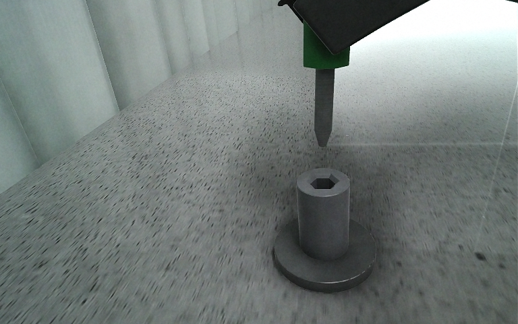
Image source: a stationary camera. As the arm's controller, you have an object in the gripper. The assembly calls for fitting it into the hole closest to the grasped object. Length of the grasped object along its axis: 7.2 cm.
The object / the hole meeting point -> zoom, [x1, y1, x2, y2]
[240, 60, 400, 220]
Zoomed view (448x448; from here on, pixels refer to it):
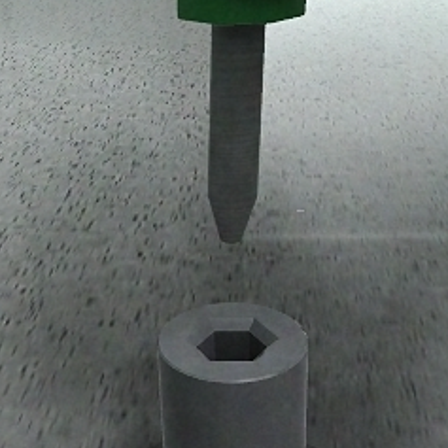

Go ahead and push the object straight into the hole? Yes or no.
No. Swing the object's tail end 2.8° to the left and 3.9° nearer to the camera, pivoting on its leading end. Shift the object 4 mm nearer to the camera. Then guide it straight in.
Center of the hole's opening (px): (231, 338)
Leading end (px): (230, 240)
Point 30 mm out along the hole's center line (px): (227, 148)
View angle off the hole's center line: 57.8°
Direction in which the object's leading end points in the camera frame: [0.05, 0.90, 0.42]
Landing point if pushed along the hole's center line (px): (232, 325)
